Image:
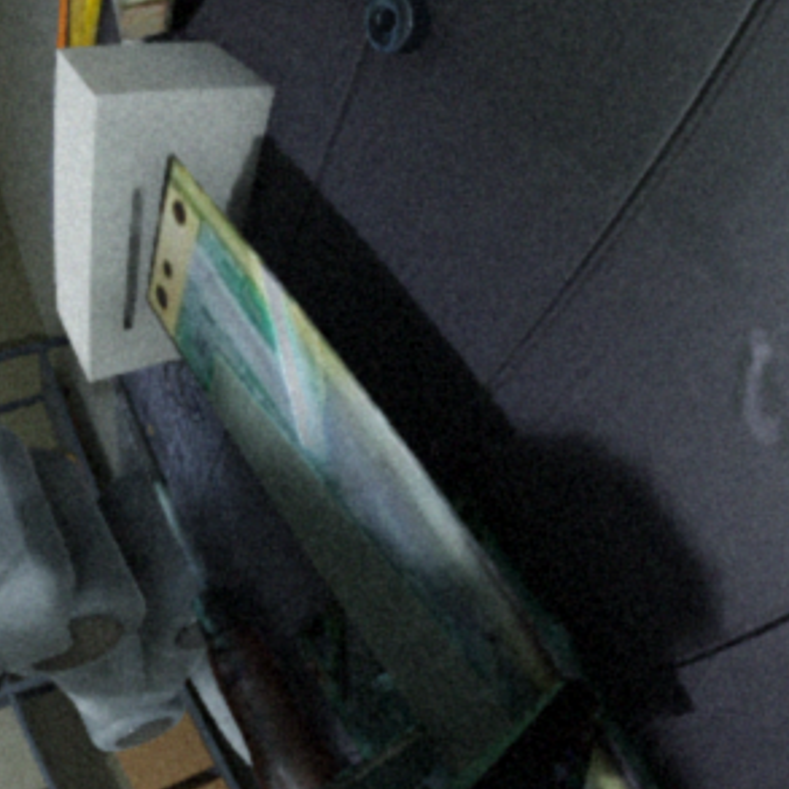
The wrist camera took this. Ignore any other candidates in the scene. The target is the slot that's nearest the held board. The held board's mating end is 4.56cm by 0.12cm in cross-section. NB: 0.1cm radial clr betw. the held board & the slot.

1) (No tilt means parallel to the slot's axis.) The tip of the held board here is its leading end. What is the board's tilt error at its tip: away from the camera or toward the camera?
The tip is off by 6° toward the camera.
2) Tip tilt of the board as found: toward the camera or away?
As found, the tip is tilted 6° toward the camera.
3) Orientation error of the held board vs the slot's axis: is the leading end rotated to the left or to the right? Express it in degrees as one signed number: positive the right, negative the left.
-1
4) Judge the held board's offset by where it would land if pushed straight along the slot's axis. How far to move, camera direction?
14.3 mm away from the camera.
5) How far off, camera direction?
14.3 mm too close to the camera.
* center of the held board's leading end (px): [156, 232]
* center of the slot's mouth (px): [133, 264]
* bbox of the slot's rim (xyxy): [123, 186, 146, 330]
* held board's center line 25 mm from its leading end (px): [206, 303]
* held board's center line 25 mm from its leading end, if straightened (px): [201, 298]
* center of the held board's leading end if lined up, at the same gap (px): [147, 287]
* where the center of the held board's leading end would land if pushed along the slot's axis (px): [141, 210]
